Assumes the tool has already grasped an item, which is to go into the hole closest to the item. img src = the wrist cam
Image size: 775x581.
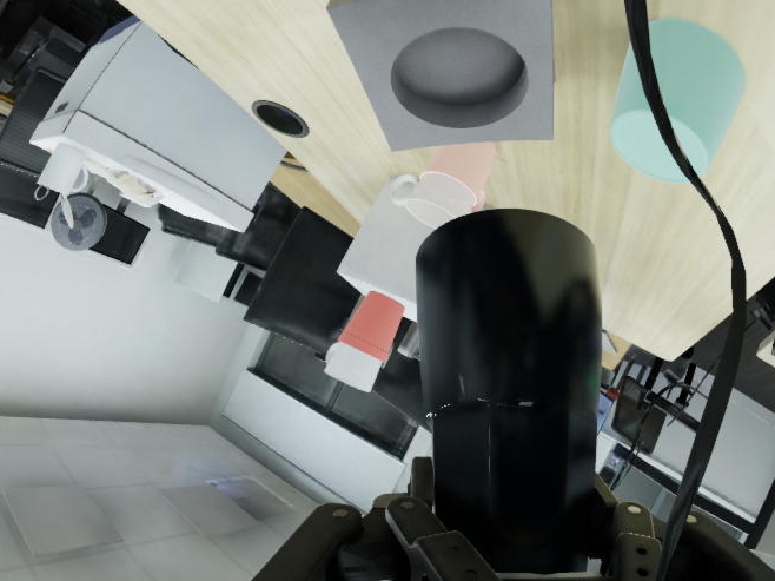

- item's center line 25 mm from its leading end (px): (509, 318)
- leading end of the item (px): (507, 266)
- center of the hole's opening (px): (459, 81)

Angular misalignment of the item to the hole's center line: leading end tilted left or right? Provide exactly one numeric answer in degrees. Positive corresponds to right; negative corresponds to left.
-1
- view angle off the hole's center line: 35°
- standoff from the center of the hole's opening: 130 mm
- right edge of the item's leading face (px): (596, 270)

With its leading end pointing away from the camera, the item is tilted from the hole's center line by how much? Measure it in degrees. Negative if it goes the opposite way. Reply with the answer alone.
3

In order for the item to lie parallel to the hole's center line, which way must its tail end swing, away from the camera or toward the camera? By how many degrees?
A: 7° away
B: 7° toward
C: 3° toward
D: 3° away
D
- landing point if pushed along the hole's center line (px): (495, 85)

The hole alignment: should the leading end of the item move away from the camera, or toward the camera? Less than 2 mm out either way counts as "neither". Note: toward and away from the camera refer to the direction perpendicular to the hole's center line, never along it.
toward

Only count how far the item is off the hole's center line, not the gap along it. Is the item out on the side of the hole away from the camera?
Yes
